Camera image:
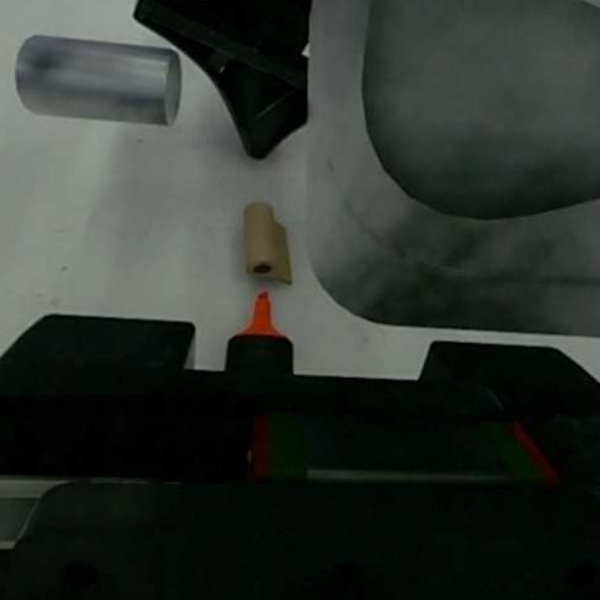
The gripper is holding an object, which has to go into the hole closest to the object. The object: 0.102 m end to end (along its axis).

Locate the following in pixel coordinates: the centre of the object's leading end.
(263, 292)

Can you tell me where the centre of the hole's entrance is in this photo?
(262, 269)

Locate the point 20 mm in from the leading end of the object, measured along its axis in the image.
(261, 329)

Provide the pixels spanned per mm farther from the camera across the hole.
1.0

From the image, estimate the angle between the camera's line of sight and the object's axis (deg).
51

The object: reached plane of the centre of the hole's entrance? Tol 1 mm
no

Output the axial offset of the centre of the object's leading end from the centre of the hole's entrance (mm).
10.9

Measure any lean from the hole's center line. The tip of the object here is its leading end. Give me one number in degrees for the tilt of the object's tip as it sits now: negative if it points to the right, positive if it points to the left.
-6°

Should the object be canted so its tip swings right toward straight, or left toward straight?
Left

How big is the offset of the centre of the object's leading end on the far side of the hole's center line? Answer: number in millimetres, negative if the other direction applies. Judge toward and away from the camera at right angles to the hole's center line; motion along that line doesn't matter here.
1.7

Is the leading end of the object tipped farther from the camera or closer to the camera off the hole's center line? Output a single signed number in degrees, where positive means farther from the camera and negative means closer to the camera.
14

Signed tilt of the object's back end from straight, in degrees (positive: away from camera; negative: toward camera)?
-14°
